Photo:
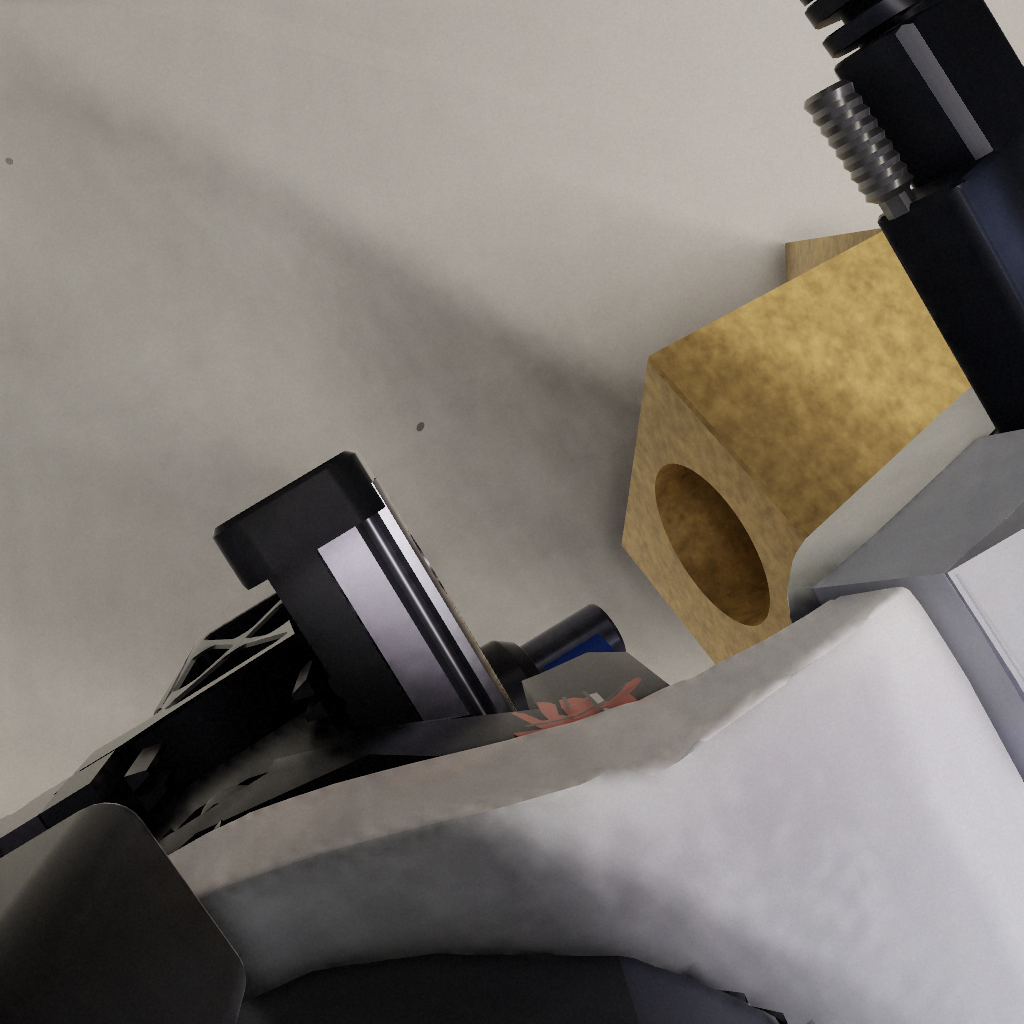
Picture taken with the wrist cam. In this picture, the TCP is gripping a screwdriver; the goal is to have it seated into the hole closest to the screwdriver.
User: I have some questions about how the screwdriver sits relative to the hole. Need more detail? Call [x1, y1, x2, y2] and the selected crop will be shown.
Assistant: [520, 390, 870, 740]
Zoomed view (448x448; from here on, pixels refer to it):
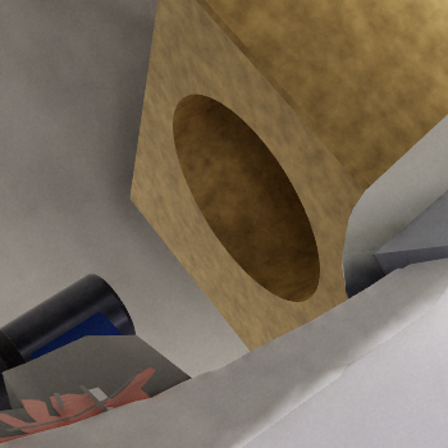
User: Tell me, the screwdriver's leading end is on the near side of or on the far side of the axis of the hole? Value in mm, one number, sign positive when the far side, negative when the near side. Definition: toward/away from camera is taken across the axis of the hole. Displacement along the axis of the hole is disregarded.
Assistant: -2
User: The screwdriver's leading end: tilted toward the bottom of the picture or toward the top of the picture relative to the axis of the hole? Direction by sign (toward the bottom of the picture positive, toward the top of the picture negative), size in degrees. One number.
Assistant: -1
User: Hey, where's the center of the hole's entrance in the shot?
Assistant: (242, 199)
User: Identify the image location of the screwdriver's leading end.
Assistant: (112, 307)
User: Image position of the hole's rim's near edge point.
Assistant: (285, 172)
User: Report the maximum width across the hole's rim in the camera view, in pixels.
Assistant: 237
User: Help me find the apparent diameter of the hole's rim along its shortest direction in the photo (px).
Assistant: 92
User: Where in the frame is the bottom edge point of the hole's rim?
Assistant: (306, 301)
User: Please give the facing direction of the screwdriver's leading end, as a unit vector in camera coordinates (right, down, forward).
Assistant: [0.84, -0.48, 0.27]
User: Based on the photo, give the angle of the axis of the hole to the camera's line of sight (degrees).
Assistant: 67
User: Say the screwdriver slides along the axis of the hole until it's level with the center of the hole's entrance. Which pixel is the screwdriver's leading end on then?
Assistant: (260, 217)
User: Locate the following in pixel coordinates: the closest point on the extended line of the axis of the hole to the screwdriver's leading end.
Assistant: (95, 287)
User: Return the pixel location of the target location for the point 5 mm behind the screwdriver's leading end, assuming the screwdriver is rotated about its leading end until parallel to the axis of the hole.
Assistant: (78, 327)
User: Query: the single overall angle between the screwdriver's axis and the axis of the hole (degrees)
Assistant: 1
